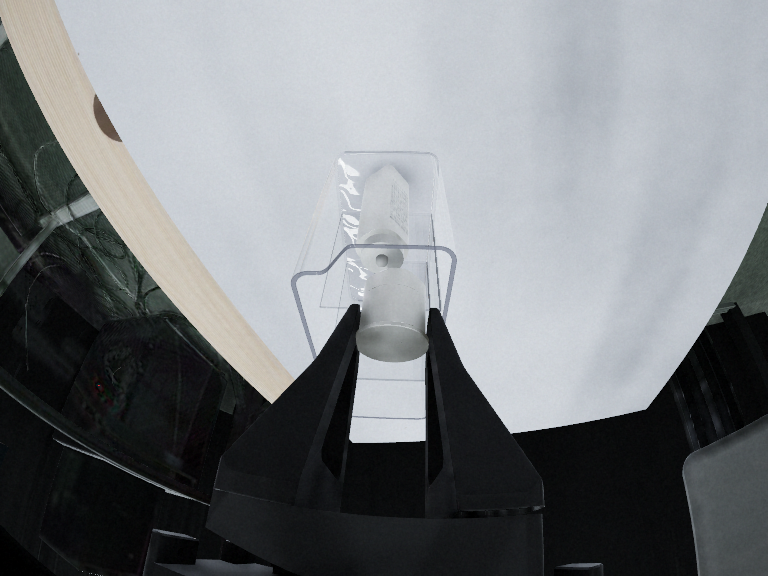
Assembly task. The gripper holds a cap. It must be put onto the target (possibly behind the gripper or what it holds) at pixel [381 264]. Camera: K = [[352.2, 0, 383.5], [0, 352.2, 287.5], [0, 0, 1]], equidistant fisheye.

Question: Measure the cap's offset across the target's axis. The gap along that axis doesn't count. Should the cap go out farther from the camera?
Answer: Yes

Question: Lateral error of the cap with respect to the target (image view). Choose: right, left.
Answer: Right

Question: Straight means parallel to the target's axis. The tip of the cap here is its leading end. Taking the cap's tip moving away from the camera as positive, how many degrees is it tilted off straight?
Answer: -4°

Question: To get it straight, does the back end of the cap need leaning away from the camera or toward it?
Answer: Toward the camera

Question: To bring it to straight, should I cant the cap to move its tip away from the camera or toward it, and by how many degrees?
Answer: Tip away from the camera, 4°
